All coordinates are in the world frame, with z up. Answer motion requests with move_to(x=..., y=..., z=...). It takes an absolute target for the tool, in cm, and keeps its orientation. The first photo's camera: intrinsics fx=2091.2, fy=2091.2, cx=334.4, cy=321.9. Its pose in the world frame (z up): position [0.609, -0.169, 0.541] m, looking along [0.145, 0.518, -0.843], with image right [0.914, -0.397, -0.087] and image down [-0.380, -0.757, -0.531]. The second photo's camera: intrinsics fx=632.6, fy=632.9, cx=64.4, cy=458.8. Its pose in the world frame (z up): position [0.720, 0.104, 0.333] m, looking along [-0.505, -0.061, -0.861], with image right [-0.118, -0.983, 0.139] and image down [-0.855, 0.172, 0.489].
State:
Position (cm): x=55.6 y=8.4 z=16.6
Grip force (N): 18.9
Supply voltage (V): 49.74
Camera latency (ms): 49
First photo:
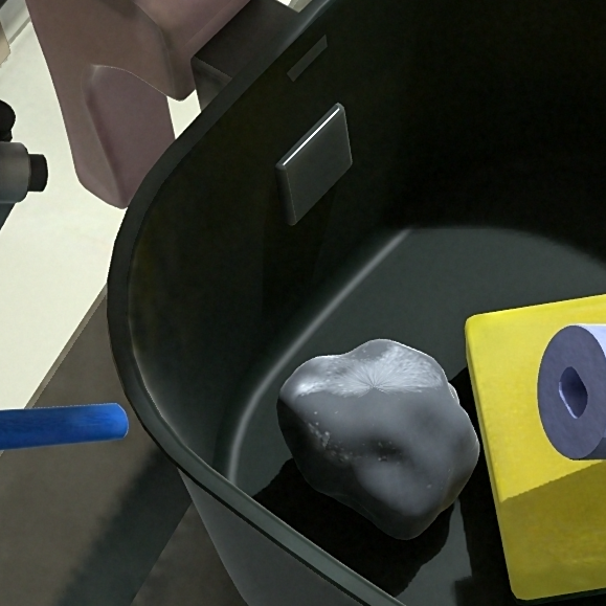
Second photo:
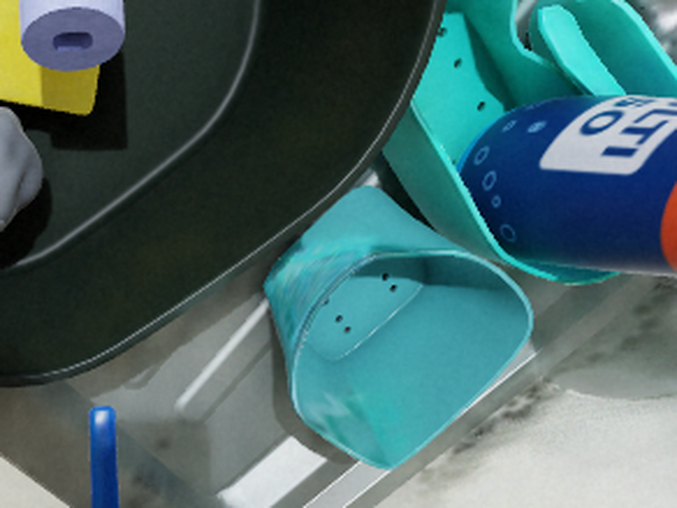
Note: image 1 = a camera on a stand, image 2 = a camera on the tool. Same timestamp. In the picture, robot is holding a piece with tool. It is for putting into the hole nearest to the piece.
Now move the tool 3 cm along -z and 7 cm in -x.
move_to(x=48.6, y=8.4, z=13.6)
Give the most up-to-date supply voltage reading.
49.74 V
